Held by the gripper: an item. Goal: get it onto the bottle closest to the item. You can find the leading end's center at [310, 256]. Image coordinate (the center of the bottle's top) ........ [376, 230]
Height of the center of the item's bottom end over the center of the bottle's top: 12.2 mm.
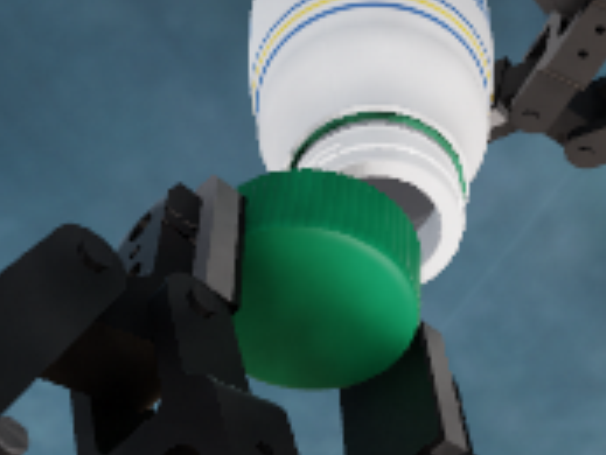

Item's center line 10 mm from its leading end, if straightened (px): [309, 288]
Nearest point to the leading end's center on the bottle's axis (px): [377, 267]
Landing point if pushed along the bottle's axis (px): [312, 220]
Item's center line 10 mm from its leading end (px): [306, 290]

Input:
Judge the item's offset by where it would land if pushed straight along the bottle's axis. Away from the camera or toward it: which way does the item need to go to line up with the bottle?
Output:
away
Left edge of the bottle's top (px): [289, 229]

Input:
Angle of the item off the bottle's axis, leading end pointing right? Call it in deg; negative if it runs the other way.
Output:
2
